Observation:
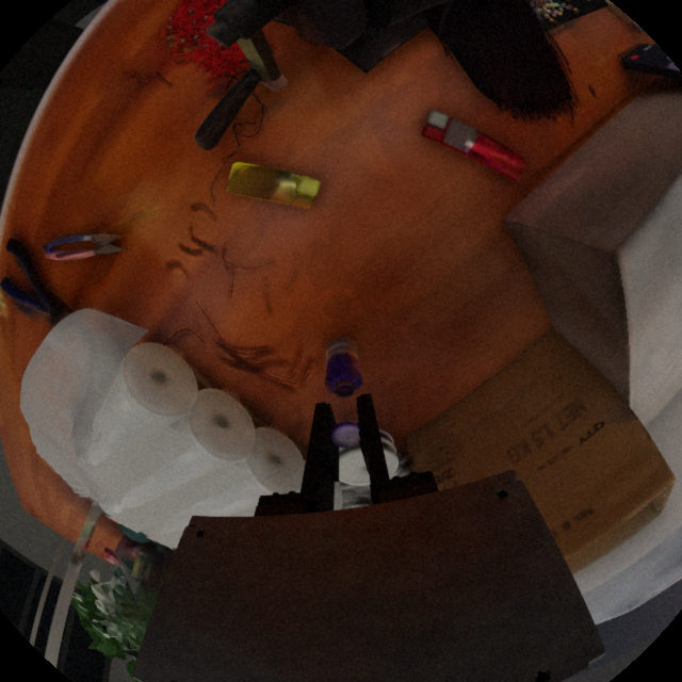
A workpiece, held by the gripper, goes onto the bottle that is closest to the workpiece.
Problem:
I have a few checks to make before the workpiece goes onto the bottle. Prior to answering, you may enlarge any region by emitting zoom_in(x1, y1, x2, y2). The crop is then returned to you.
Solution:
zoom_in(280, 350, 390, 460)
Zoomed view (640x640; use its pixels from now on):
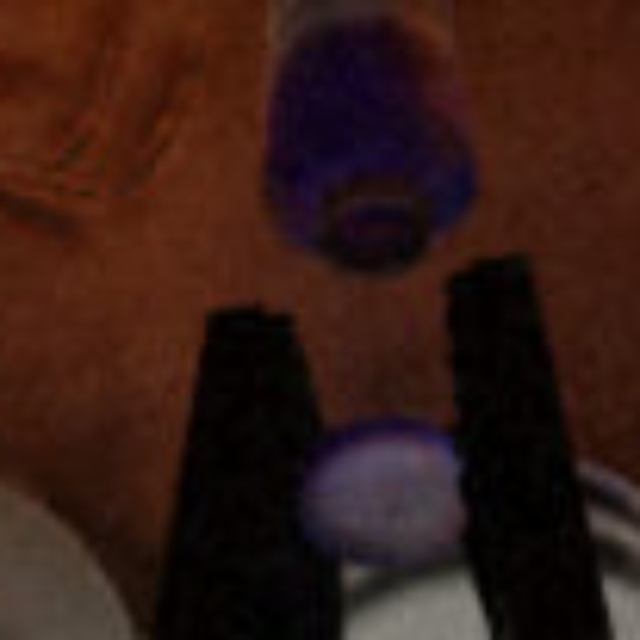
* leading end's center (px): (386, 472)
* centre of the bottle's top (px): (374, 238)
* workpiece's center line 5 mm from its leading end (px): (387, 501)
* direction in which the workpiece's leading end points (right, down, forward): [0.01, -0.33, 0.94]
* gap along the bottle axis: 30 mm
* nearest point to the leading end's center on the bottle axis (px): (389, 431)
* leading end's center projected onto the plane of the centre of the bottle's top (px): (372, 280)
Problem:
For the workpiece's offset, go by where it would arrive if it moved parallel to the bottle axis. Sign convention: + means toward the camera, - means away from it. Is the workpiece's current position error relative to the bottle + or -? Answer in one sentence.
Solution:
The error is -.
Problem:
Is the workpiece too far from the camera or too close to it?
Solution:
Too far from the camera, by 6 mm.
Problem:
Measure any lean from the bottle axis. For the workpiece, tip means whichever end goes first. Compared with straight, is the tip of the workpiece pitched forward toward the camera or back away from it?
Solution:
The tip is pitched back away from the camera.
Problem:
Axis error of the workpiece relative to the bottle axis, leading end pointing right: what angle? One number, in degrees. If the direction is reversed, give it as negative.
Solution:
+2
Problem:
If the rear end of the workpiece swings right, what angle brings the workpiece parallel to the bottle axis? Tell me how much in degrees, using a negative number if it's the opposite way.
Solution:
+2
